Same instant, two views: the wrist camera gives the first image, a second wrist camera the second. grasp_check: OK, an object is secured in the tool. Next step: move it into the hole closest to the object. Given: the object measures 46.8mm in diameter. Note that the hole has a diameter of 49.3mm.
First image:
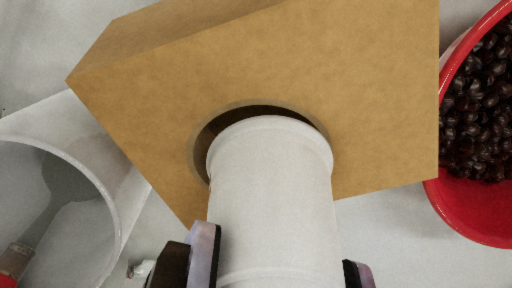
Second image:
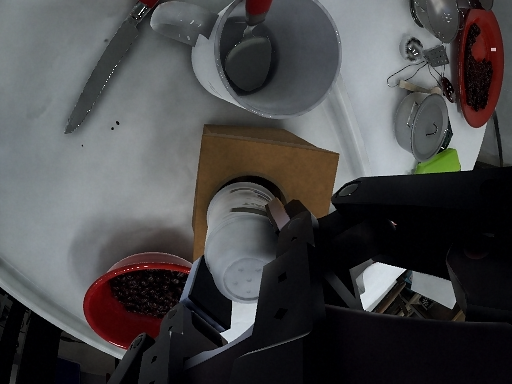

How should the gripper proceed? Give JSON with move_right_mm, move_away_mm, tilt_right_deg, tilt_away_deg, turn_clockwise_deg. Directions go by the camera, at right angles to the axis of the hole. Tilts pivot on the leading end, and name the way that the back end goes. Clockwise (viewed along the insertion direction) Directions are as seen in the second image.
{"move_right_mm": 3.5, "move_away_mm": -2.2, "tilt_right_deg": -1, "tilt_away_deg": 1, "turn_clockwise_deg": 0}
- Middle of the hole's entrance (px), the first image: (259, 159)
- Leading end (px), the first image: (269, 164)
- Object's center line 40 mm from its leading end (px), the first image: (271, 262)
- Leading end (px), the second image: (244, 218)
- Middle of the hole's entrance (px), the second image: (249, 214)
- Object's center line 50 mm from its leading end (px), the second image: (247, 253)
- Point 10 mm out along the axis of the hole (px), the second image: (249, 219)
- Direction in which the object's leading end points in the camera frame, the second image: [-0.07, -0.22, 0.97]
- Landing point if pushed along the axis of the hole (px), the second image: (244, 217)
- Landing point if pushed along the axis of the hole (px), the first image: (269, 163)
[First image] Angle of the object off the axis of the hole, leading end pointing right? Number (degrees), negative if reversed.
1
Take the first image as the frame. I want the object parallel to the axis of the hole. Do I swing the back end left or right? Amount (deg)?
Right, 1°
